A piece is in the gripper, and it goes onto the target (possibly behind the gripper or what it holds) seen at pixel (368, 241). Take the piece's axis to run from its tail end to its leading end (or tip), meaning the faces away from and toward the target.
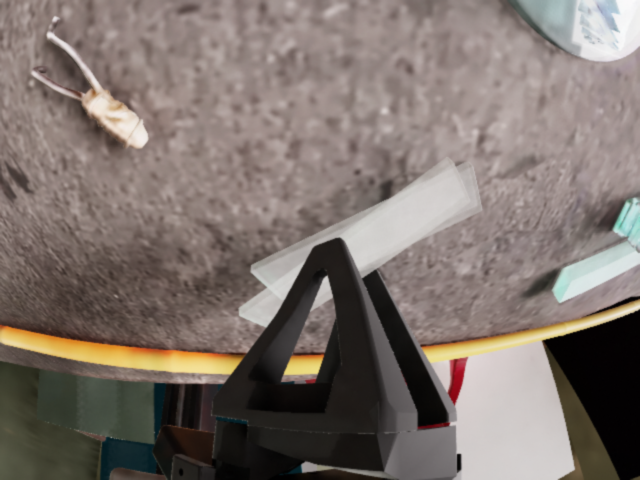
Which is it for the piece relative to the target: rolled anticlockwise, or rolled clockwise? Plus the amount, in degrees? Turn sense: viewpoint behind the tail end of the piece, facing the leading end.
9° anticlockwise
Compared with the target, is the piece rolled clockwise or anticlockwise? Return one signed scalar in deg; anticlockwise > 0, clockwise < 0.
9
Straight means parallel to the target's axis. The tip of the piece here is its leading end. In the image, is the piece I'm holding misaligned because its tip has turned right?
No
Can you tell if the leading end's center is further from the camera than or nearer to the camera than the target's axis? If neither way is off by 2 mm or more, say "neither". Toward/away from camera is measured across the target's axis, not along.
nearer
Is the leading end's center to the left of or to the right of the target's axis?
left
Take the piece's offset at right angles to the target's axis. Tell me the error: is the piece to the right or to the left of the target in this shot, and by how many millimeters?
To the left, 10 millimeters
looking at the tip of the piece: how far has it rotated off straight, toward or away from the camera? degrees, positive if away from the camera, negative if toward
-4°
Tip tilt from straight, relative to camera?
4° toward the camera.
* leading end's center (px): (349, 254)
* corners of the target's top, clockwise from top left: (248, 271), (473, 164), (483, 211), (281, 301)
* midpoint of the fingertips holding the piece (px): (347, 257)
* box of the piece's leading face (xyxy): [237, 155, 465, 325]
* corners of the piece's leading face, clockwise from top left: (237, 308), (447, 155), (465, 196), (276, 325)
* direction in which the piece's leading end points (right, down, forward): [-0.24, -0.67, 0.70]
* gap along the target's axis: 8 mm
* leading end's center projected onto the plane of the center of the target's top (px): (346, 243)
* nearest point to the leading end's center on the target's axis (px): (371, 253)
